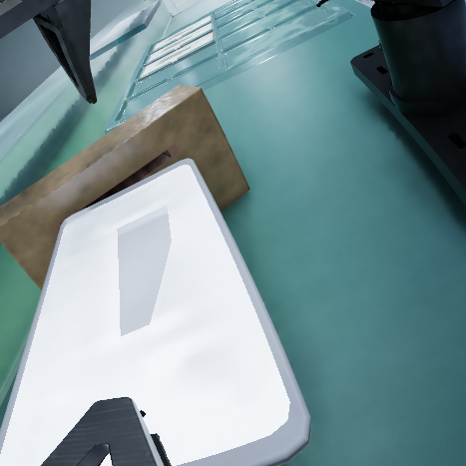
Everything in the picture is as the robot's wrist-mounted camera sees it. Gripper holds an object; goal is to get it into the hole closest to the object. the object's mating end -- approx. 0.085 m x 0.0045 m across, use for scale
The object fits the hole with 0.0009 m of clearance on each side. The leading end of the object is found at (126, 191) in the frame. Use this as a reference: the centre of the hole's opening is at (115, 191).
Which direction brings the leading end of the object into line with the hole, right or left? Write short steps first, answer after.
Leading end at (126, 191), hole at (115, 191)
Gap along the axis ≈ 26.8 mm
Pushed straight in, it lands at (114, 178)
Its miss has a component of 1.9 px left
Scale that way ≈ 1.49 px/mm
Offset = 1.9 / 1.49 = 1.3 mm
Final answer: Right
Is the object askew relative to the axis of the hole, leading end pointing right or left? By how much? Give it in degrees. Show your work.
Leading end at (126, 191)
50 mm back along its center line: (128, 235)
If it were straight, that would be at (158, 224)
The difference has a component of 28.3 px left
At about 2.04 px/mm, that's 28.3 / 2.04 = 13.9 mm
Its back end leans asin(13.9 / 50) = 16° that way, so its leading end points right
Final answer: Right, 16°
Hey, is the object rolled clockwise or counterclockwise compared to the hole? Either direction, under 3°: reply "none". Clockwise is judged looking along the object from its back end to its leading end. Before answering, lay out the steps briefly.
Across its leading end, its midline runs from (70, 219) to (185, 161)
Matched to the hole, that would run from (71, 220) to (184, 159)
So it's rolled about 2° clockwise
Final answer: none
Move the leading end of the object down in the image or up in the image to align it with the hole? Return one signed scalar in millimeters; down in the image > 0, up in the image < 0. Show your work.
Leading end at (126, 191), hole at (115, 191)
Gap along the axis ≈ 26.8 mm
Pushed straight in, it lands at (114, 178)
Its miss has a component of 12.3 px up in the image
Scale that way ≈ 1.48 px/mm
Offset = 12.3 / 1.48 = 8.3 mm
Final answer: 8.3
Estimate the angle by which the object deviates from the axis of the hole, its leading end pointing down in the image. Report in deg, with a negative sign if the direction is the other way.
-6
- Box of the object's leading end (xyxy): [68, 158, 187, 221]
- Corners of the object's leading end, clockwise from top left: (68, 216), (184, 158), (187, 164), (72, 221)
